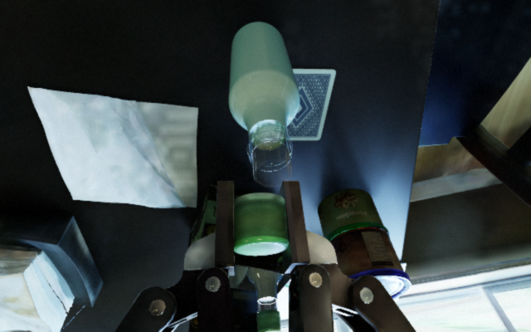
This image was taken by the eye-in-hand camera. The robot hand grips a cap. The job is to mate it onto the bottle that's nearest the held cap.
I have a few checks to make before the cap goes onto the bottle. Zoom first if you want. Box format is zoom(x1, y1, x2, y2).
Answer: zoom(170, 110, 340, 280)
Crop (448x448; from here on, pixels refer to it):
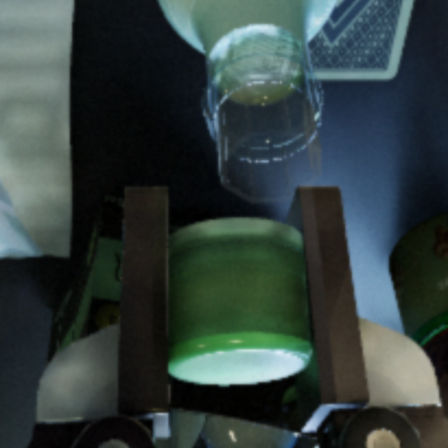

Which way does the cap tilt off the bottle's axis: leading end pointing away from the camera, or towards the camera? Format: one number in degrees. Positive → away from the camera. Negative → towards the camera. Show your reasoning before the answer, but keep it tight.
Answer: If it were straight, the cap would be seen about 51° from end-on
It's seen about 67° from end-on
Its back end leans 67 - 51 = 16° away from the camera, so its leading end points towards the camera
Final answer: -16

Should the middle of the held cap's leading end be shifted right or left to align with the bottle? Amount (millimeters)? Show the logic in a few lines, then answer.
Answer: Leading end at (232, 248), bottle at (270, 167)
Gap along the axis ≈ 18.6 mm
Pushed straight on, it lands at (228, 171)
Its miss has a component of 42.3 px left
Scale that way ≈ 5.22 px/mm
Offset = 42.3 / 5.22 = 8.1 mm
Final answer: right, 8.1 mm
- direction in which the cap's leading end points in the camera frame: [-0.06, -0.86, 0.50]
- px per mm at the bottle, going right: 5.2
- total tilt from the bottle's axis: 16 deg
